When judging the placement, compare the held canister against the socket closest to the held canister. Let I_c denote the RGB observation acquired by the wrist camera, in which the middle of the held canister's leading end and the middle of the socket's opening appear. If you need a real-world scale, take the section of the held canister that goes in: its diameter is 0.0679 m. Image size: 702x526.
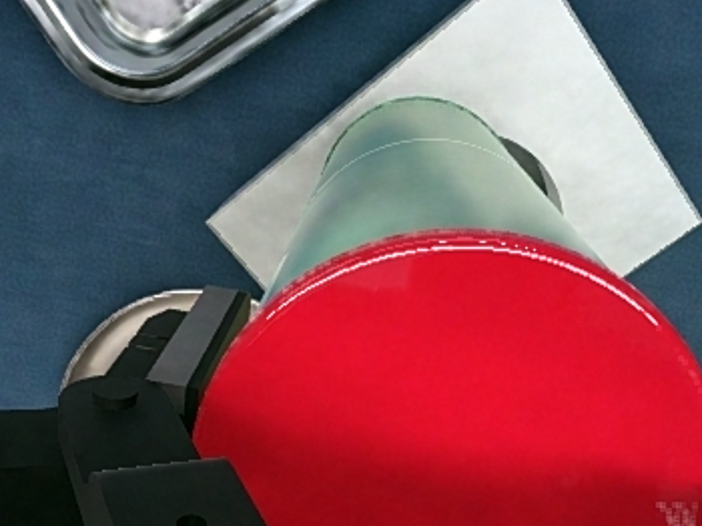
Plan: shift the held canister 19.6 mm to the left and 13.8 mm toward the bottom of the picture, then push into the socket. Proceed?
Not yet. That move goes the wrong way. Shift the held canister 19.6 mm to the right and 13.8 mm toward the bottom of the picture. Then push it straight in.
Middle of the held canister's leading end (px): (417, 200)
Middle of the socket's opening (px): (469, 229)
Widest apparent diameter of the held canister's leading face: 200 px
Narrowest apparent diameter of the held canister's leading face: 196 px
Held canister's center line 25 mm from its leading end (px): (419, 215)
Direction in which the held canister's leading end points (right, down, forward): [-0.01, -0.41, 0.91]

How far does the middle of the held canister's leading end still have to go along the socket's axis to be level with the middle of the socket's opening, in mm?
Can't tell exactly when looking along the axis: about 0 to 24 mm. A side view would help.
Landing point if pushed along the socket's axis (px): (416, 192)
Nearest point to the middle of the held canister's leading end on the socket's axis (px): (473, 239)
